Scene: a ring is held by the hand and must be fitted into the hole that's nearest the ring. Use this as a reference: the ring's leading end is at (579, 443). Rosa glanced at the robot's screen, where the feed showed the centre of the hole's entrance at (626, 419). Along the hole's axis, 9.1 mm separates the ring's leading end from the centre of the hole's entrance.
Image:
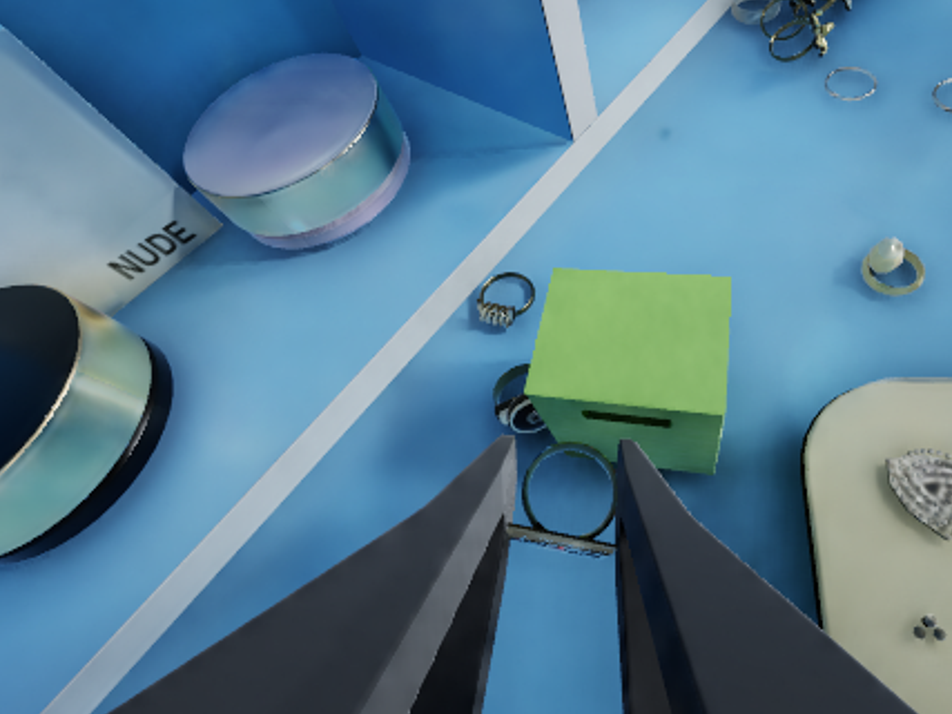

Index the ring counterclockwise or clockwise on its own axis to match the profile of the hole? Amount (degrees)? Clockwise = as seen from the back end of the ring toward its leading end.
counterclockwise, 13.6 degrees

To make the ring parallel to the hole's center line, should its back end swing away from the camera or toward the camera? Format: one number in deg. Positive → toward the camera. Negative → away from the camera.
-0.1

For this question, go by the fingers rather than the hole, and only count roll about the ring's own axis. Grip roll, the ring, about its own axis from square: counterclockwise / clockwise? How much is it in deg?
clockwise, 3.4 degrees

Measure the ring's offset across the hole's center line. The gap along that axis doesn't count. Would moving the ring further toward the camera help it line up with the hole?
No
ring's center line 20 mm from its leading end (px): (560, 544)
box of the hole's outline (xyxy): [579, 409, 672, 428]
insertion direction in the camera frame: [0.17, -0.86, 0.48]
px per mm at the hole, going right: 4.4
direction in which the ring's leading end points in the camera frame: [0.18, -0.86, 0.48]
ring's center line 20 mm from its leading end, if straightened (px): (561, 545)
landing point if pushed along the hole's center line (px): (586, 402)
